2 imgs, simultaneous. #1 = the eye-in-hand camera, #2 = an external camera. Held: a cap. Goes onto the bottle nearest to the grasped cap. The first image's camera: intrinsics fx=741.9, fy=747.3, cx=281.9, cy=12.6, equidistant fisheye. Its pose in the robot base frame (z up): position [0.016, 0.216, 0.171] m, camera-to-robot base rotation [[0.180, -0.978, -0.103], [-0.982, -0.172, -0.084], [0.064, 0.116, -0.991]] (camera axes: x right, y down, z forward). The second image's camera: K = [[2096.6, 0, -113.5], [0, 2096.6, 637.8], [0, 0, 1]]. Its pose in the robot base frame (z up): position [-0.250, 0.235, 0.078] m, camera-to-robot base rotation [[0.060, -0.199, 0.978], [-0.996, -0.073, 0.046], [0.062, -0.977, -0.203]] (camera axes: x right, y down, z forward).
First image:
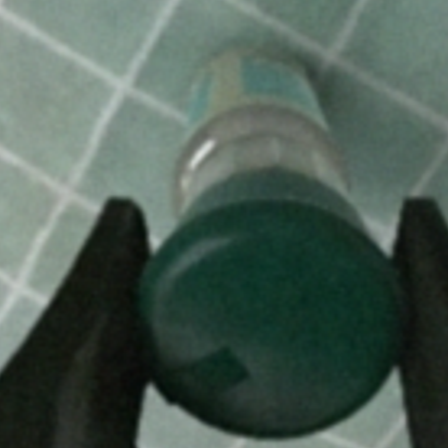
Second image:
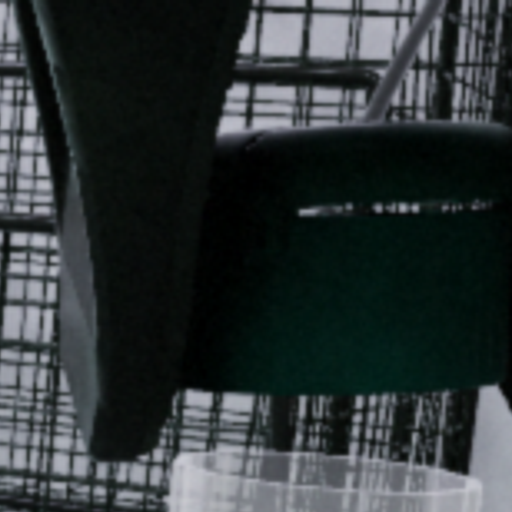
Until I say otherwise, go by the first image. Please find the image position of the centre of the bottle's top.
(269, 244)

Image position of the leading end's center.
(271, 267)

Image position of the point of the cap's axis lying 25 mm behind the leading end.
(264, 347)

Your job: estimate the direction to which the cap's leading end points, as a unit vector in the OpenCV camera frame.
[0.02, -0.09, 1.00]

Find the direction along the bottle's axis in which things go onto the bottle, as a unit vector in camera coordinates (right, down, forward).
[-0.06, -0.12, 0.99]

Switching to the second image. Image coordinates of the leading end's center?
(334, 382)

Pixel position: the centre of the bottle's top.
(325, 470)

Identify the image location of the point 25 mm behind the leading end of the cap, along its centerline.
(337, 128)

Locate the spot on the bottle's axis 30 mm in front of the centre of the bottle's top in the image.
(356, 169)

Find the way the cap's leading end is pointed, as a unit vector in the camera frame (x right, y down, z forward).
[0.03, 0.98, 0.19]

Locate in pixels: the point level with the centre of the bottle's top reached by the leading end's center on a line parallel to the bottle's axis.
(325, 470)

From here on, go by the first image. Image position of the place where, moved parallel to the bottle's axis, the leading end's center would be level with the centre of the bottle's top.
(269, 244)

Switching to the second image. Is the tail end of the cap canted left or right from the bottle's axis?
left

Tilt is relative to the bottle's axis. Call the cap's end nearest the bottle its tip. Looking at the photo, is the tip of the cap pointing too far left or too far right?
It's pointing too far right.

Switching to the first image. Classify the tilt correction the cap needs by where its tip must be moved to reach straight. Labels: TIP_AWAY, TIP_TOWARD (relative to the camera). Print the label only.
TIP_TOWARD

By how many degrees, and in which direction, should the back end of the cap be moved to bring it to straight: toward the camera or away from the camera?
2°, away from the camera
